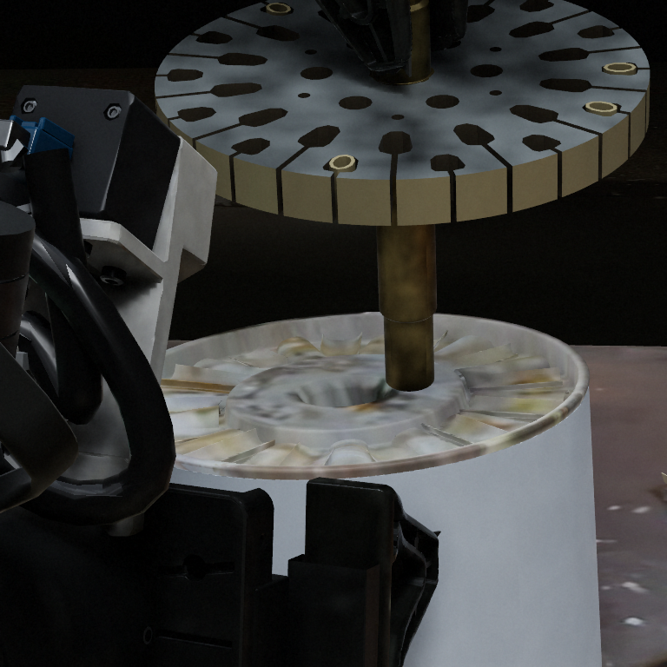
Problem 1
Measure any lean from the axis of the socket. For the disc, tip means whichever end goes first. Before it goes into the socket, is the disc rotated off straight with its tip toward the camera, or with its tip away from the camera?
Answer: It's rotated with its tip away from the camera.

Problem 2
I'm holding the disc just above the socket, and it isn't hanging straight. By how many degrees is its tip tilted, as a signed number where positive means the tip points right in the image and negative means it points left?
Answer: -2°

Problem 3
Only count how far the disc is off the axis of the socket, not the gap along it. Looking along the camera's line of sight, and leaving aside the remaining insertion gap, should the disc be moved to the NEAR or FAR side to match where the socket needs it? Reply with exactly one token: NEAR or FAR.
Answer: FAR

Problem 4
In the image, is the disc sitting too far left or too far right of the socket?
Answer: Right
